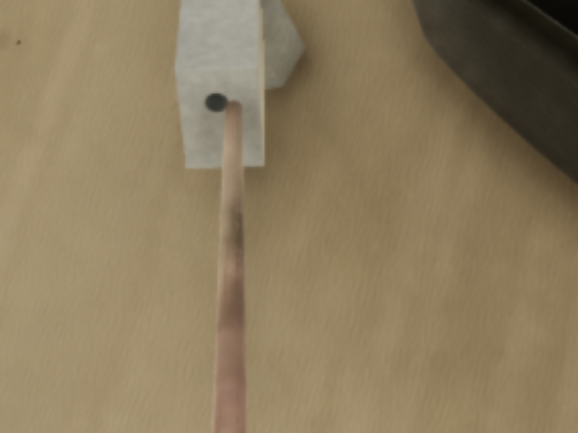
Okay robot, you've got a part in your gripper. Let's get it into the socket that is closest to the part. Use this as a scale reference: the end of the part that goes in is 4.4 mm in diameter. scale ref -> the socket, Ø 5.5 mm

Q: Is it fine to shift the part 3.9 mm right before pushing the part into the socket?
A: No. That move goes the wrong way. Tilt the part's tail end 7.4° away from the camera, pivoting on its leading end. Move the part 3.9 mm left. Then slide it straight in.

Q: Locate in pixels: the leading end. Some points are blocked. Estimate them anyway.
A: (233, 106)

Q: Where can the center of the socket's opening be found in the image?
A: (216, 102)

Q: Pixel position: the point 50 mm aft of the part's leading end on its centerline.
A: (232, 237)

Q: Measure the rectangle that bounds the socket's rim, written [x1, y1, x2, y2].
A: [204, 93, 228, 112]

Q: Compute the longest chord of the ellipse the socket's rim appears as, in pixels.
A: 24 px

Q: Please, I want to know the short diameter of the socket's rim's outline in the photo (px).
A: 19 px

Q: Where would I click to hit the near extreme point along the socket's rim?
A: (217, 93)

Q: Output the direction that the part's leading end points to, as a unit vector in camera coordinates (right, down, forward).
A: [0.02, -0.54, 0.84]

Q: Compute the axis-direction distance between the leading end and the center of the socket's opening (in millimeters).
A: 0.5 mm

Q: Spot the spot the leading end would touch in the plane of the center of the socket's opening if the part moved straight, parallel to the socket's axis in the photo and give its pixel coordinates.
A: (233, 104)

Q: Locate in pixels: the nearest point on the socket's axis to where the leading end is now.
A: (216, 104)
